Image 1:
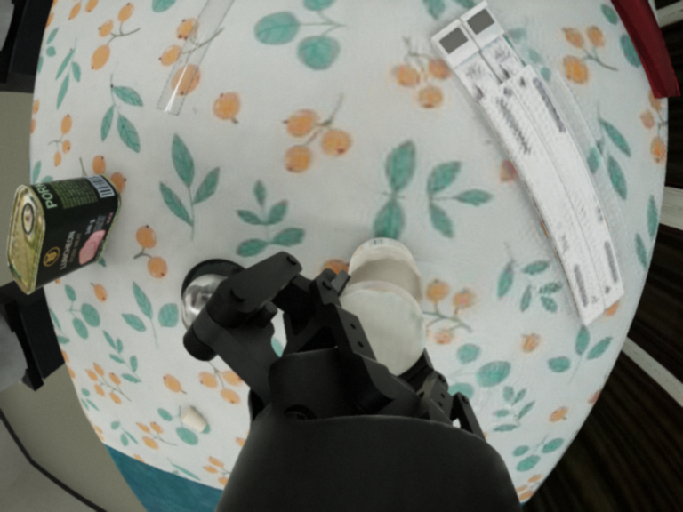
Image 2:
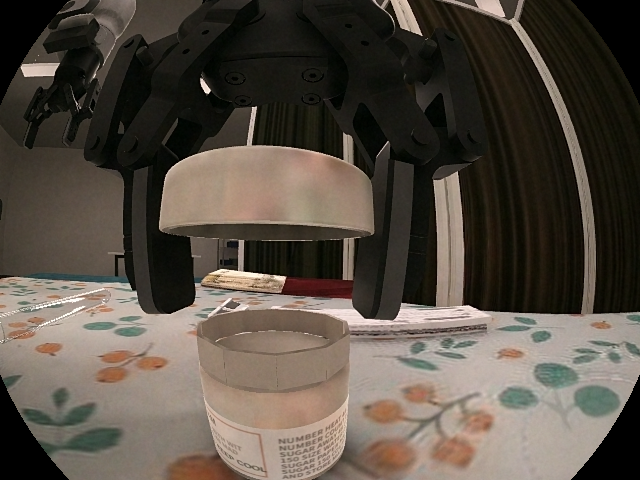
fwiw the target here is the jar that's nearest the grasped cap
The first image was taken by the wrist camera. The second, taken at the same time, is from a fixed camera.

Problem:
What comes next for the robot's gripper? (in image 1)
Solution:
Shift the grasped cap 8.5 mm right and 7.6 mm toward the camera. Then guide it straight on.
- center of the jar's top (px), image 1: [385, 294]
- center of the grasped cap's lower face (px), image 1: [373, 327]
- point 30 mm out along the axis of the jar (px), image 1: [388, 316]
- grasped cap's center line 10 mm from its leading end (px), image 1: [373, 337]
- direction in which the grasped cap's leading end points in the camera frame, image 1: [0.09, -0.28, 0.96]
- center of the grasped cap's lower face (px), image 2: [266, 235]
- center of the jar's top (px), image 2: [272, 324]
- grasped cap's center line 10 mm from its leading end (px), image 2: [267, 197]
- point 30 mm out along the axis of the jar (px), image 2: [272, 229]
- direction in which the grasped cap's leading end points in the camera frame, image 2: [0.00, 1.00, -0.06]
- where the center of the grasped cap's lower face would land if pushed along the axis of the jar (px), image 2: [267, 336]
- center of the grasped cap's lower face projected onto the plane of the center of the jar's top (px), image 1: [372, 306]
